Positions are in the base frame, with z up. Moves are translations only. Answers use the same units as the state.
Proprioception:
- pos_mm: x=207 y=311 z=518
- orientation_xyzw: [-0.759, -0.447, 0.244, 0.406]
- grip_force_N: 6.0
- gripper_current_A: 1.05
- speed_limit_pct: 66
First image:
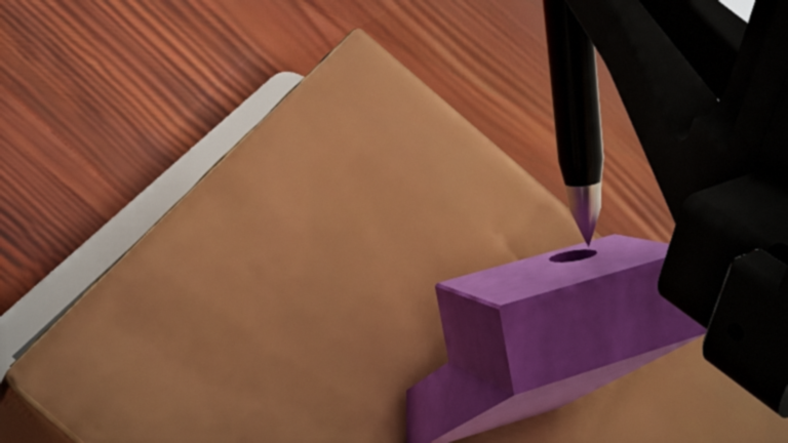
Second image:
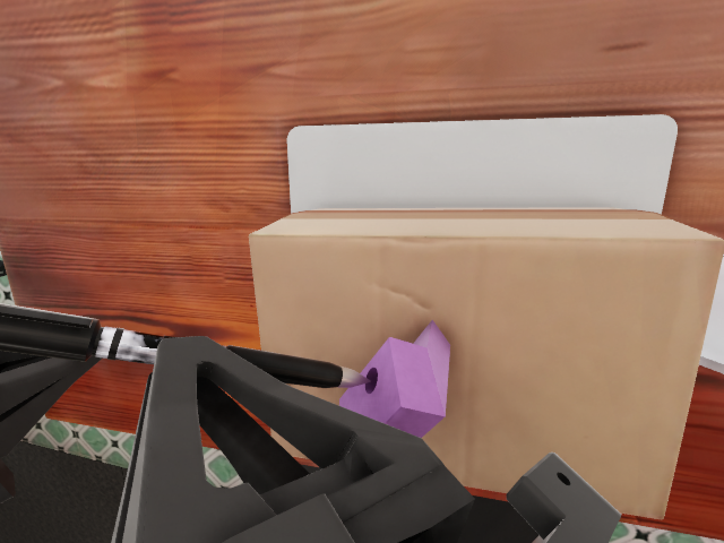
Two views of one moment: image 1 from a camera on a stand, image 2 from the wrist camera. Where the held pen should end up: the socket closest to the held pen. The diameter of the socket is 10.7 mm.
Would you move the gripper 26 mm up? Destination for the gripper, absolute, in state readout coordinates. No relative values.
x=207 y=311 z=544
